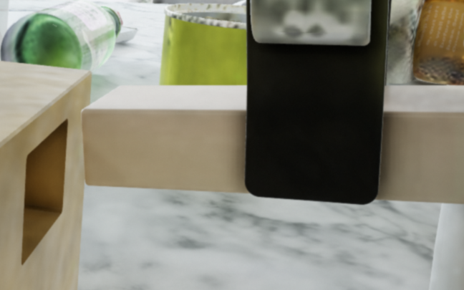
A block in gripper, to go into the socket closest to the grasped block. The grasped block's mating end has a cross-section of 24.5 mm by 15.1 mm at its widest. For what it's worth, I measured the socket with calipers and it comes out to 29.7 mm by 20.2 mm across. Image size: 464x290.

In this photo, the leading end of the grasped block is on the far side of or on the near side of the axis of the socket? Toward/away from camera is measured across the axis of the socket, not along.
far side
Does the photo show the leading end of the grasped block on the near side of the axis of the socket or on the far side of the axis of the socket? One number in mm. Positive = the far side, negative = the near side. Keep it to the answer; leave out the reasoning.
9
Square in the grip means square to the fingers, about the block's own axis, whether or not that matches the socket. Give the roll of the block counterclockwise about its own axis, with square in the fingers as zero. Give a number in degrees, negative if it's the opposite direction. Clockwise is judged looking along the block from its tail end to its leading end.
1
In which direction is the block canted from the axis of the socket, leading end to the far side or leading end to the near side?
far side
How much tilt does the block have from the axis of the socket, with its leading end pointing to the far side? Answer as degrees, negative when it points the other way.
8
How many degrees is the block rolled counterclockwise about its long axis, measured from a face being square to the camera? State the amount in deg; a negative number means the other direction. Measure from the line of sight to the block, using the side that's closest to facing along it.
14
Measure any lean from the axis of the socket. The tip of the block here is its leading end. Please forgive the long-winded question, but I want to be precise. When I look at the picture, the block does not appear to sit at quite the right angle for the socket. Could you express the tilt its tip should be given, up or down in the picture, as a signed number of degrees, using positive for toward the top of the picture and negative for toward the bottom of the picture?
+5°
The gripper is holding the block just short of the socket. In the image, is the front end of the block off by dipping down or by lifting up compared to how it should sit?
down
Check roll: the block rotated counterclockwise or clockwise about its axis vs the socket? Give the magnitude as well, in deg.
0 deg
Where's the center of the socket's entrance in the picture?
(46, 186)
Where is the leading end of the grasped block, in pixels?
(102, 132)
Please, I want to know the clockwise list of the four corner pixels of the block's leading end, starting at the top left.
(79, 109), (118, 84), (122, 152), (83, 186)
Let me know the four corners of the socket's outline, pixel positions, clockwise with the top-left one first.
(26, 156), (68, 117), (62, 212), (21, 267)
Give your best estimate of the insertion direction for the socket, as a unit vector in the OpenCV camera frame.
[-0.98, -0.12, 0.18]
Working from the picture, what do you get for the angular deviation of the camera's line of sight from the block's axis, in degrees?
72
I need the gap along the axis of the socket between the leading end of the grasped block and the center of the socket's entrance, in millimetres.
8
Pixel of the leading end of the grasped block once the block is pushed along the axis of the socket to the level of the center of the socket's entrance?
(64, 128)
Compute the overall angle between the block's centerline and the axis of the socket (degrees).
10
